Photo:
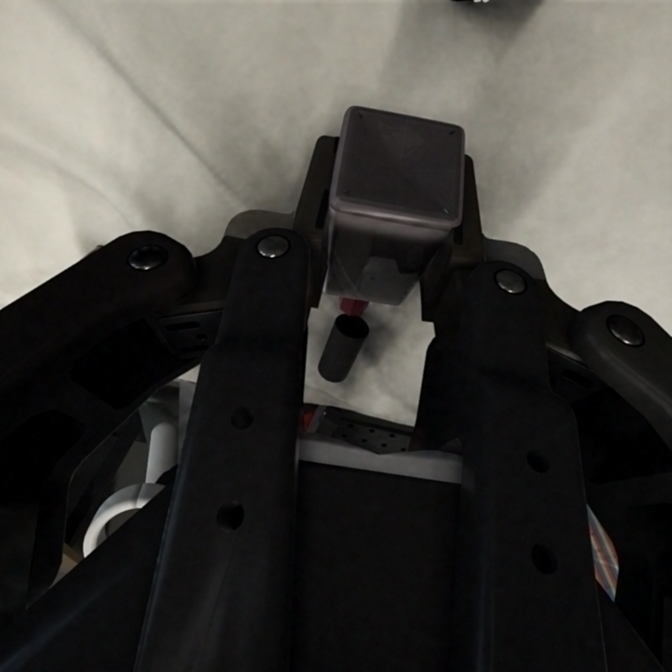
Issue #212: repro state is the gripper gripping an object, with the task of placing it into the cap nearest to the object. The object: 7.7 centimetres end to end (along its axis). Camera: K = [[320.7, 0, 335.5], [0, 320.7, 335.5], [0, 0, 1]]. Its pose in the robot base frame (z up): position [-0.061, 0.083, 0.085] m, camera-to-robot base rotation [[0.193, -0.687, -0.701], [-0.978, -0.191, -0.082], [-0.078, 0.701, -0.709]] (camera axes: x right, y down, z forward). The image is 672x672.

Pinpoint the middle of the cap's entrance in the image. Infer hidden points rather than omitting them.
[352, 325]
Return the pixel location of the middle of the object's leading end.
[352, 302]
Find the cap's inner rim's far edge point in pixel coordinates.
[356, 316]
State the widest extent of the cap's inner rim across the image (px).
31 px
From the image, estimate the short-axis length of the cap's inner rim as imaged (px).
20 px
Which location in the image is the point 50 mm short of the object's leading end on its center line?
[376, 236]
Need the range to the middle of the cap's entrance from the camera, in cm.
14.9 cm
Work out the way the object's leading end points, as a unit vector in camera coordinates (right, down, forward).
[-0.08, 0.28, 0.96]
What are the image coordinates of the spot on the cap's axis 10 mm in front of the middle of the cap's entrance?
[359, 310]
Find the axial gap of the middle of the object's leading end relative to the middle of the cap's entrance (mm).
13 mm
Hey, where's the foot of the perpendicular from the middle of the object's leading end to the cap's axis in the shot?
[361, 305]
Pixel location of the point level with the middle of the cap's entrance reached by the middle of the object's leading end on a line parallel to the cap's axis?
[344, 323]
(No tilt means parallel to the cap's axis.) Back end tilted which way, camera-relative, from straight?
Toward the camera.
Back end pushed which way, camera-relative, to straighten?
Away from the camera.
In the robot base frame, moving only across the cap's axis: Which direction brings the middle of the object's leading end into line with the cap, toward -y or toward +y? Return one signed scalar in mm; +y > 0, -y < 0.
-4
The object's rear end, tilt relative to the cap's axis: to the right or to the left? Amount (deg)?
left, 1 degree
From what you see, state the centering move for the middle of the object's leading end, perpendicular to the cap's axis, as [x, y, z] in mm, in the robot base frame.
[-0.3, -3.9, -0.1]
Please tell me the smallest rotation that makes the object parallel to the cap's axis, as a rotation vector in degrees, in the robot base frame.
[2, 28, -7]
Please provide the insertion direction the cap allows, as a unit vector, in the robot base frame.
[-1.00, 0.08, 0.00]
